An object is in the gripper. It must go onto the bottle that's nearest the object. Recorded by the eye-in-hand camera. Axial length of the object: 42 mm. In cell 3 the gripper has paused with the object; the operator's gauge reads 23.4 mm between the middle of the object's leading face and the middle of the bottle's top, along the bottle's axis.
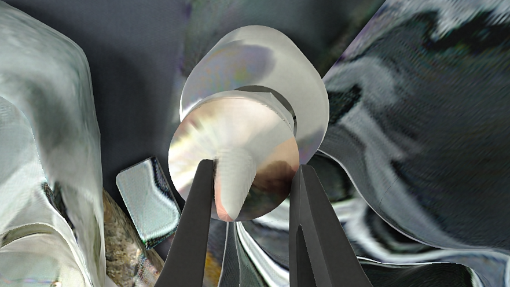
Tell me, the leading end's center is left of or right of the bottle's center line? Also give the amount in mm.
5.9 mm left
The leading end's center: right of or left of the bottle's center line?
Left
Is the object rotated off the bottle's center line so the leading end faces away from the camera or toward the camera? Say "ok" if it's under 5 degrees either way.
ok
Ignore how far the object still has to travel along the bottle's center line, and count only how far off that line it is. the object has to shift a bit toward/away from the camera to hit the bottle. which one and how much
away, 4.1 mm
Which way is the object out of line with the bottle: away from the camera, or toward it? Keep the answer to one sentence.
It is out of line toward the camera.
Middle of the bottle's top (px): (253, 136)
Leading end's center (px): (235, 148)
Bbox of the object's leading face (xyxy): [176, 90, 294, 201]
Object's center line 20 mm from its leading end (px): (232, 173)
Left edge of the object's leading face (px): (176, 144)
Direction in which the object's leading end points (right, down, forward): [0.02, -0.29, 0.96]
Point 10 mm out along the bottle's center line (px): (253, 146)
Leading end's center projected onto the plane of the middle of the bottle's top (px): (238, 125)
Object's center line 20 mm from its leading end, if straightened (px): (231, 175)
